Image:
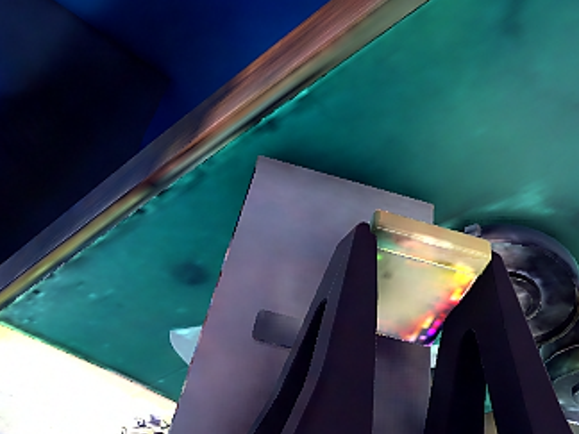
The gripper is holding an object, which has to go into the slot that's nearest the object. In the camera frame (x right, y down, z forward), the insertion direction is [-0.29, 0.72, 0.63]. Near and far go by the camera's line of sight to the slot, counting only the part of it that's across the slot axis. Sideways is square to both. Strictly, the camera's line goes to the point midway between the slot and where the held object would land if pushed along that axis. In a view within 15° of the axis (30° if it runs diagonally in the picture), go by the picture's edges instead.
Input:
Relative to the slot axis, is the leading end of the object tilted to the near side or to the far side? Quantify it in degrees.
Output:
3° to the near side

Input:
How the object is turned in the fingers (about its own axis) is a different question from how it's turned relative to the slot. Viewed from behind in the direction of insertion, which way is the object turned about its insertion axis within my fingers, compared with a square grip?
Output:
Clockwise

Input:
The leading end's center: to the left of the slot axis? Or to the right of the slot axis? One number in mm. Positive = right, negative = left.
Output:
12.4

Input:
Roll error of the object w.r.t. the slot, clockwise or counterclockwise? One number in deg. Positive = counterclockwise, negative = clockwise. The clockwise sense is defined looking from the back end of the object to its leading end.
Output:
0

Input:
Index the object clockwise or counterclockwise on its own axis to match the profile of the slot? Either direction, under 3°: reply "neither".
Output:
neither

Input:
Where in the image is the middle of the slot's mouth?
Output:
(311, 337)

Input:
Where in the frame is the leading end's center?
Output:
(380, 327)

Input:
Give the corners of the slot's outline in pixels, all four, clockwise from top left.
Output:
(258, 308), (368, 336), (365, 367), (250, 338)

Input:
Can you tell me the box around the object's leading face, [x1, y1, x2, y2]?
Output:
[327, 304, 430, 349]

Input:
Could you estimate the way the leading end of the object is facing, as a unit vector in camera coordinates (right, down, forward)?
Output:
[-0.29, 0.76, 0.58]

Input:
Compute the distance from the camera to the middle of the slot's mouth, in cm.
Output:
15.6 cm

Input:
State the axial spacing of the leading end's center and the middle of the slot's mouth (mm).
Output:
11.6

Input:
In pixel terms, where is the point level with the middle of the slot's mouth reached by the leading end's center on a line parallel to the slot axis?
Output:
(365, 351)

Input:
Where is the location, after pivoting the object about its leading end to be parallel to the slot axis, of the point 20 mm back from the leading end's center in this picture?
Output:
(410, 278)

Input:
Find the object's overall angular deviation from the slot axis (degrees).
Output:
3
